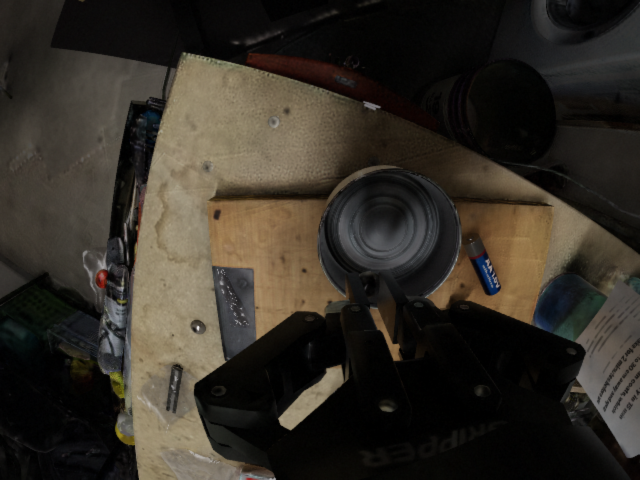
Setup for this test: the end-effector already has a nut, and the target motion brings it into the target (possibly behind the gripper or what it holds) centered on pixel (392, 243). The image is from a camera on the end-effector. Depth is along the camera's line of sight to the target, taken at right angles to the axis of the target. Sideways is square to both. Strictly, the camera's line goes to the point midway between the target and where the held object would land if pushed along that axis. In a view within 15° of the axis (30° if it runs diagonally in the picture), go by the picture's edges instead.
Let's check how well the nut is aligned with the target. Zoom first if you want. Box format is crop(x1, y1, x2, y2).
crop(200, 150, 510, 460)
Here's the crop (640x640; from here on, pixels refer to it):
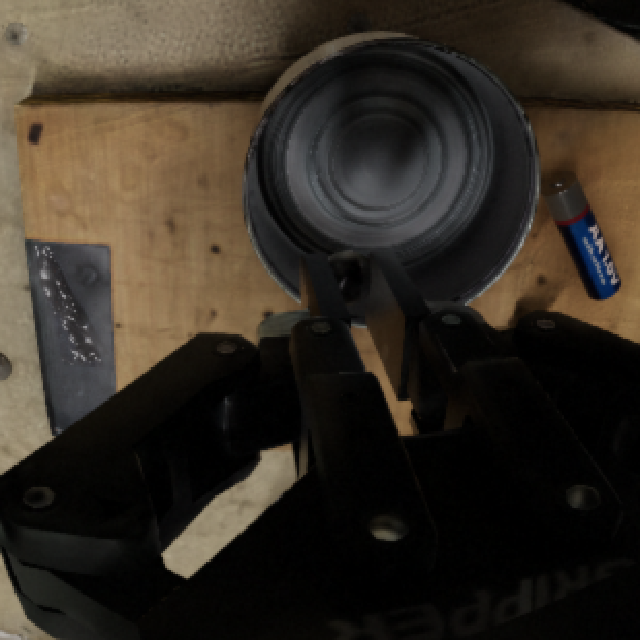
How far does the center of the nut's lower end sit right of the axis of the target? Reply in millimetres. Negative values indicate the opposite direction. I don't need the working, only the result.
-21
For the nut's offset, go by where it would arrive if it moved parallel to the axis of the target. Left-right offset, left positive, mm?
21 mm
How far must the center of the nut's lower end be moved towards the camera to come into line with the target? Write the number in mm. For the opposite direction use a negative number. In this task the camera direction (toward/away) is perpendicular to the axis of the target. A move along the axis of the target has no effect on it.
9
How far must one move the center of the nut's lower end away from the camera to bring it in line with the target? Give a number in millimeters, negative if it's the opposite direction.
-9
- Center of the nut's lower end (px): (346, 276)
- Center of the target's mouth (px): (396, 193)
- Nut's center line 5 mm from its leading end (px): (349, 284)
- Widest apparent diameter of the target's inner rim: 295 px
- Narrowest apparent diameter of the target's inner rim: 275 px
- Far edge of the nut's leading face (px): (356, 300)
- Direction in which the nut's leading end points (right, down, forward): [-0.03, -0.25, 0.97]
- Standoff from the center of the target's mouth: 18 mm
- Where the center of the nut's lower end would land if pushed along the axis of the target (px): (339, 248)
